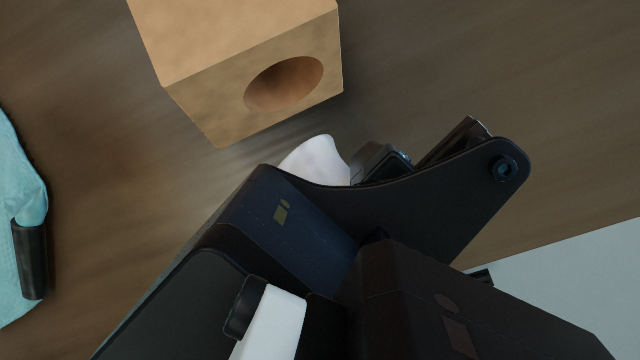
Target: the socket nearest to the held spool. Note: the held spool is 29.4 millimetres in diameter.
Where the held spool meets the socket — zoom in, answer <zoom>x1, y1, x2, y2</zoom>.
<zoom>190, 20, 390, 220</zoom>
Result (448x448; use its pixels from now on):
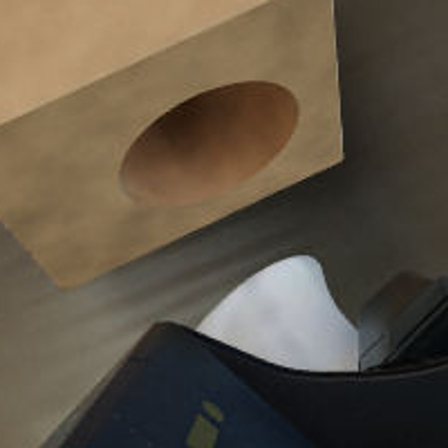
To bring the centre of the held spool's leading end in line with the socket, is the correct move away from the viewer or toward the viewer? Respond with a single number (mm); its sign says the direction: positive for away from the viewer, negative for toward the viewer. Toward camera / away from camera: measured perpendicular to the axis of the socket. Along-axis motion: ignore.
-18.7
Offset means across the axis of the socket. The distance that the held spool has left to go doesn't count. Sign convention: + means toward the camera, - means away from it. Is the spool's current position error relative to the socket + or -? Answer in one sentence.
The error is -.
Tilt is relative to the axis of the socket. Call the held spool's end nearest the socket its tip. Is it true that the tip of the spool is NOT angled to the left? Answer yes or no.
no
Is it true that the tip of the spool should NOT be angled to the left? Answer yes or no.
yes
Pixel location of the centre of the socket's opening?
(211, 148)
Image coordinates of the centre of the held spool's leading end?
(248, 318)
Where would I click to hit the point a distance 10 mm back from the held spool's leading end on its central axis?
(286, 361)
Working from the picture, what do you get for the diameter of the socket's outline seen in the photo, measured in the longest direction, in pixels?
196
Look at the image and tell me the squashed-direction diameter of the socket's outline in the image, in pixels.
99
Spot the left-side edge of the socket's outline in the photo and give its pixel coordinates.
(123, 192)
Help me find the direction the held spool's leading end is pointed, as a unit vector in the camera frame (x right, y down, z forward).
[-0.63, -0.72, 0.28]
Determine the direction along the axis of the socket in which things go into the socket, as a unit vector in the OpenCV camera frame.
[-0.43, -0.86, 0.29]
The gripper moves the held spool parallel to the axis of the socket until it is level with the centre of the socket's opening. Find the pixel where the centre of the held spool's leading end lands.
(198, 216)
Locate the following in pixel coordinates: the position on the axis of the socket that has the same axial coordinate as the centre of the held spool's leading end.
(268, 260)
